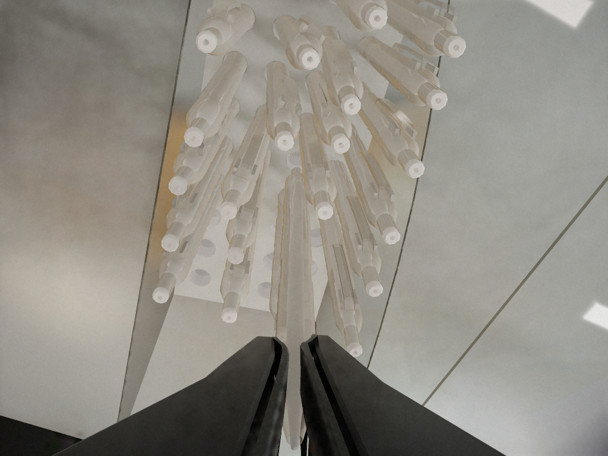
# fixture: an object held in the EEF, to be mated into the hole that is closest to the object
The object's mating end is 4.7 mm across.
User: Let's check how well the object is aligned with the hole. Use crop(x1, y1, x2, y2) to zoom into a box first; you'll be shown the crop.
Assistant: crop(240, 120, 340, 220)
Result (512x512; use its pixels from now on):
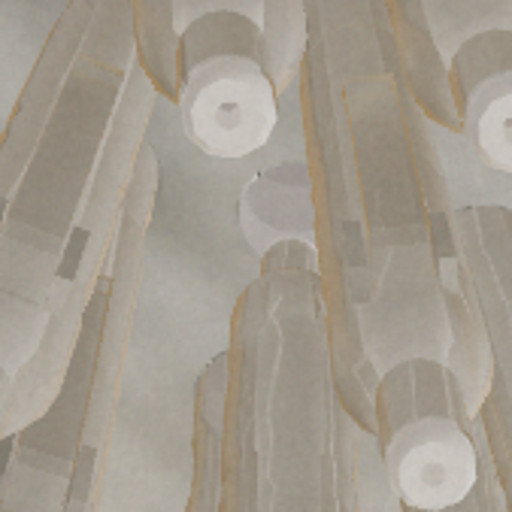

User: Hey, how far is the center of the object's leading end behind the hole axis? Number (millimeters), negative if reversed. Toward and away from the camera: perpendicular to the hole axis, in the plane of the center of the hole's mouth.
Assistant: -3.4

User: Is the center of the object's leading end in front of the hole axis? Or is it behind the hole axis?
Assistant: In front
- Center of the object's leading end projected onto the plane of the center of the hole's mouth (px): (292, 182)
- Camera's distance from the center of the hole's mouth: 22.6 cm
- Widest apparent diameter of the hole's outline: 109 px
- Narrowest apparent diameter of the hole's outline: 102 px
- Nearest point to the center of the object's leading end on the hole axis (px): (292, 297)
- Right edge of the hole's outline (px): (349, 219)
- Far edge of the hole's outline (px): (293, 269)
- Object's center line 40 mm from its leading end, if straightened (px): (285, 481)
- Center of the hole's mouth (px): (294, 218)
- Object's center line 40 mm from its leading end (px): (289, 463)
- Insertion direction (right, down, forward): [0.00, -0.47, 0.88]
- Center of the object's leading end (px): (291, 258)
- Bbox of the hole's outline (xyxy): [240, 166, 348, 269]
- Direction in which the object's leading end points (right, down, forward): [-0.01, -0.45, 0.90]
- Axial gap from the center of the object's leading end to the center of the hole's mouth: 17.7 mm

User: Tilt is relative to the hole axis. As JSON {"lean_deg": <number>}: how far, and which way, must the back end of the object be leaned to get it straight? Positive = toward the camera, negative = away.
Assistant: {"lean_deg": -2}
